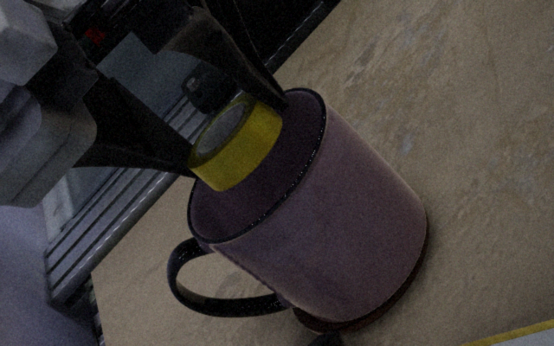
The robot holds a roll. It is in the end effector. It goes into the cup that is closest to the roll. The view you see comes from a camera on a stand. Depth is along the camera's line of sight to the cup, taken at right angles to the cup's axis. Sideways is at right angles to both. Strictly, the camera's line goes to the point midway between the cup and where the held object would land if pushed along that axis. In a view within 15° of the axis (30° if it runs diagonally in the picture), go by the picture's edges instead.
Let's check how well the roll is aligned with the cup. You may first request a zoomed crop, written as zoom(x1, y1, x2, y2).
zoom(110, 80, 370, 340)
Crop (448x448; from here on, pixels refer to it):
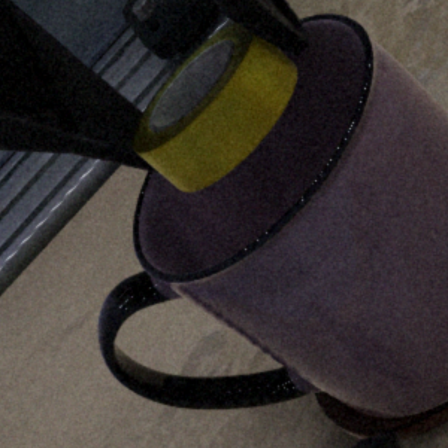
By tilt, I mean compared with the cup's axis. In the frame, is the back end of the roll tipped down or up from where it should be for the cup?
up
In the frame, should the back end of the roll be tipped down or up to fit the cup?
down
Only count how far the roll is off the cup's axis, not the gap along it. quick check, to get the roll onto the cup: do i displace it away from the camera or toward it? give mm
toward the camera, 3 mm
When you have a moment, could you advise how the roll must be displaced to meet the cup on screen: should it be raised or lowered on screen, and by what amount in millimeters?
Lowered, 2 mm
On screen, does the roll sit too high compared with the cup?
Yes
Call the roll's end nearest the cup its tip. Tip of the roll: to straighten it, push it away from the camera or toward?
Away
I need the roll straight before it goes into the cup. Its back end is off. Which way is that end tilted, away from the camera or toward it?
Away from the camera.
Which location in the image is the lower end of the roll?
[236, 126]
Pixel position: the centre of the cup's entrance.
[248, 143]
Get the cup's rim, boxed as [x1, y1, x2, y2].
[140, 22, 366, 274]
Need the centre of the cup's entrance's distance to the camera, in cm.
39.7 cm
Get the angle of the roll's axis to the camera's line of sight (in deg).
71.2 degrees
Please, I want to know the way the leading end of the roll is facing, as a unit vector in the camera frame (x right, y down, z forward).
[0.69, 0.63, 0.36]
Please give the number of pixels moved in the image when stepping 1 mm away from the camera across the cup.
1.6
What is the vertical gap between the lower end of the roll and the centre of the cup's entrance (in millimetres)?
5 mm
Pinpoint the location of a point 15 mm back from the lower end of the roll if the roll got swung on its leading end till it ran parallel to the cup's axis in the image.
[198, 94]
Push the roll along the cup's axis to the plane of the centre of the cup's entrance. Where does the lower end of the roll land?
[248, 136]
